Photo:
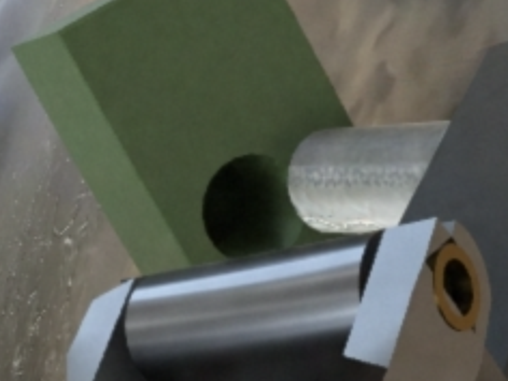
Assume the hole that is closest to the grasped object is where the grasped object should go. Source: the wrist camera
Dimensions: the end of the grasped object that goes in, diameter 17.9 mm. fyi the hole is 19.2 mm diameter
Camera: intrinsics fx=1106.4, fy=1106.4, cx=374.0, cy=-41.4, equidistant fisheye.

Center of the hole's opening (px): [254, 209]
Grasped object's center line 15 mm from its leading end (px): [387, 179]
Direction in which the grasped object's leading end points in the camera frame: [-0.71, 0.15, 0.69]
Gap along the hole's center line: 3.7 mm
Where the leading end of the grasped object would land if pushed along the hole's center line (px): [315, 179]
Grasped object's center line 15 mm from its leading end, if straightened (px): [366, 184]
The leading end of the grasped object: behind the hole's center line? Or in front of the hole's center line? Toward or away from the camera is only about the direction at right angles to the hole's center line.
Behind
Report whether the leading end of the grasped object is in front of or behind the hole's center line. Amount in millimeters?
10.8 mm behind
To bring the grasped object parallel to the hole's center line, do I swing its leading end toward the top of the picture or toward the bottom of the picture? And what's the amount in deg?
5 deg up
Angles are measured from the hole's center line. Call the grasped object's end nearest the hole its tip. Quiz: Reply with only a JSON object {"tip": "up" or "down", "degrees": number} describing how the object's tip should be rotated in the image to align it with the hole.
{"tip": "up", "degrees": 5}
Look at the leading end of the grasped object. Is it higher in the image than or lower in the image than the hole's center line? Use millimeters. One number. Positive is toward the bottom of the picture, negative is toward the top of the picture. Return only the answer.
-6.6
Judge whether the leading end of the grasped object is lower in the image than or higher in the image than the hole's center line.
Higher
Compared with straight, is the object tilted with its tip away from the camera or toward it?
It's tilted with its tip toward the camera.
